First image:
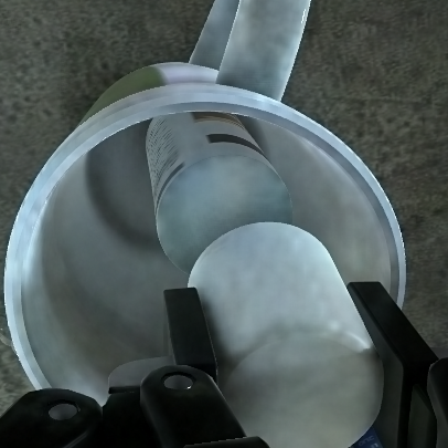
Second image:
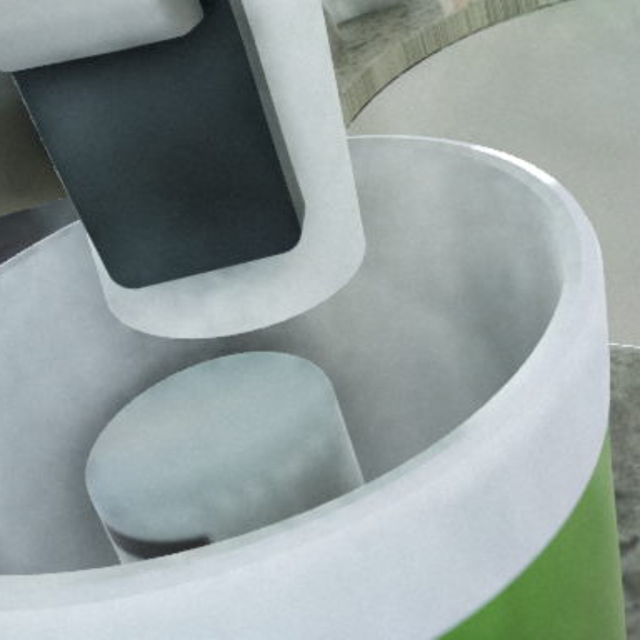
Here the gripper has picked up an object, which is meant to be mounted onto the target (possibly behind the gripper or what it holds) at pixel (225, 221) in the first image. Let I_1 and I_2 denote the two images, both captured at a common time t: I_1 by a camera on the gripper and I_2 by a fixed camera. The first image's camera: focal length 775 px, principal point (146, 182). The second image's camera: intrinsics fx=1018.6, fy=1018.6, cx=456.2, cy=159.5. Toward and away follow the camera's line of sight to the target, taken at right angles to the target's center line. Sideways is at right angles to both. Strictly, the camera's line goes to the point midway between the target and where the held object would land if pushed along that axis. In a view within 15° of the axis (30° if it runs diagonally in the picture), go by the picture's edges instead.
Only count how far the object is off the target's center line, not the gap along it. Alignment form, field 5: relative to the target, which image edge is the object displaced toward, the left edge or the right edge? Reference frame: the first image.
Right edge
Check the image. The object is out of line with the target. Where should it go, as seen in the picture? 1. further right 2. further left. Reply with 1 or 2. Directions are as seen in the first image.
2
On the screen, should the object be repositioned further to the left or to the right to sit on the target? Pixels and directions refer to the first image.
It should be repositioned further to the left.
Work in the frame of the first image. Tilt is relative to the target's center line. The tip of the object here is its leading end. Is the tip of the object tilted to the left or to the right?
The tip is tilted to the right.
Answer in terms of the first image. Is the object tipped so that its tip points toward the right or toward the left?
Its tip points toward the right.
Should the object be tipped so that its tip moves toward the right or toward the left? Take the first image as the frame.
Its tip should move toward the left.
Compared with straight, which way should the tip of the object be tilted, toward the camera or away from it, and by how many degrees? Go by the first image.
Away from the camera, 6°
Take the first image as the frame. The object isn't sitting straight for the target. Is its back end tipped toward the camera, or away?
Away
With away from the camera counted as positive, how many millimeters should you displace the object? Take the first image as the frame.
-11.0 mm
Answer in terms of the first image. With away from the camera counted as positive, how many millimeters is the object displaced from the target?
11.0 mm
